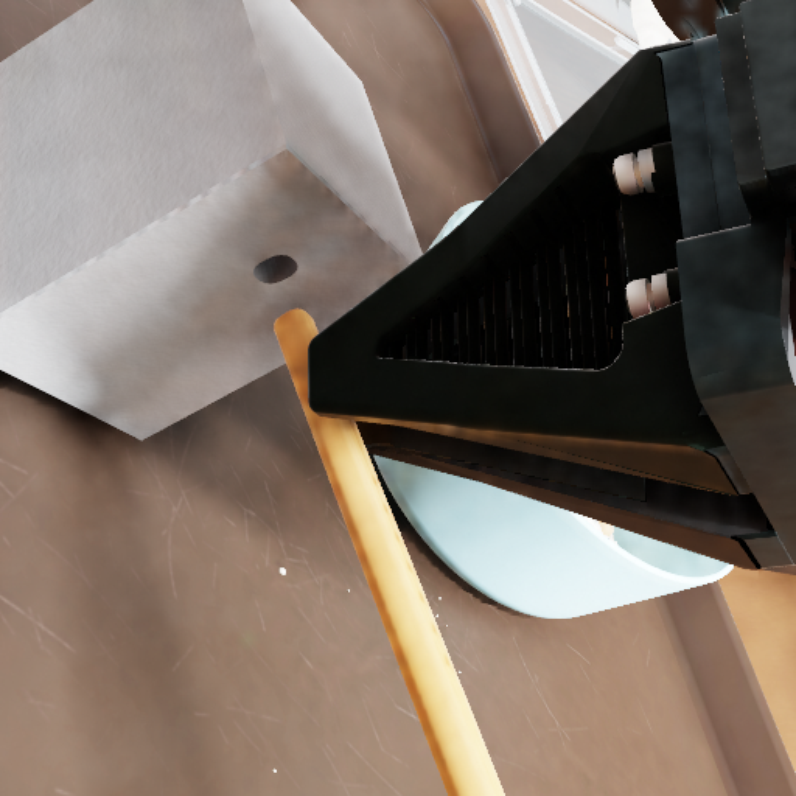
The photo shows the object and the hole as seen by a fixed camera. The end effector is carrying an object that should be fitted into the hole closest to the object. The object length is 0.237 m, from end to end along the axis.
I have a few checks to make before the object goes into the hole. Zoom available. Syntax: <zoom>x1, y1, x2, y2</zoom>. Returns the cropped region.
<zoom>180, 220, 370, 410</zoom>
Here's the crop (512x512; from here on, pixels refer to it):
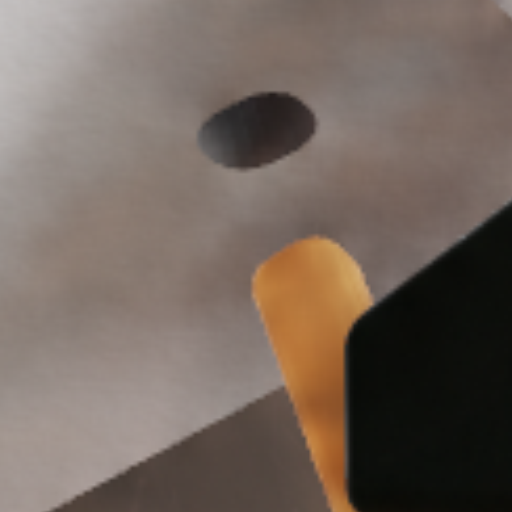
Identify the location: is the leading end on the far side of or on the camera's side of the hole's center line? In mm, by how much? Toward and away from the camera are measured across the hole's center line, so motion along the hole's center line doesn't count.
camera's side, 0.1 mm
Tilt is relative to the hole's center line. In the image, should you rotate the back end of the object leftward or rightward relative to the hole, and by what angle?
Leftward, 4°
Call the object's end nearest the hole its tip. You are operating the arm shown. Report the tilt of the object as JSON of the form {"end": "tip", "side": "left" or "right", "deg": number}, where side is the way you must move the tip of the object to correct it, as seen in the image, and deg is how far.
{"end": "tip", "side": "right", "deg": 4}
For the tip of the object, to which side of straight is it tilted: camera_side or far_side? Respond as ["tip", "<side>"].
["tip", "far_side"]
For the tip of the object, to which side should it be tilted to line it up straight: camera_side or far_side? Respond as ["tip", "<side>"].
["tip", "camera_side"]
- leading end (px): (301, 267)
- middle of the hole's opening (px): (257, 131)
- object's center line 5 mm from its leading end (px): (322, 321)
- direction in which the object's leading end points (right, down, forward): [-0.33, -0.77, 0.55]
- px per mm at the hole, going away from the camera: 8.4
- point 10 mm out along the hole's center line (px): (289, 246)
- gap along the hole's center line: 12.0 mm
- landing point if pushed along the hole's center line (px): (262, 129)
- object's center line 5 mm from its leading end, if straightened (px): (318, 327)
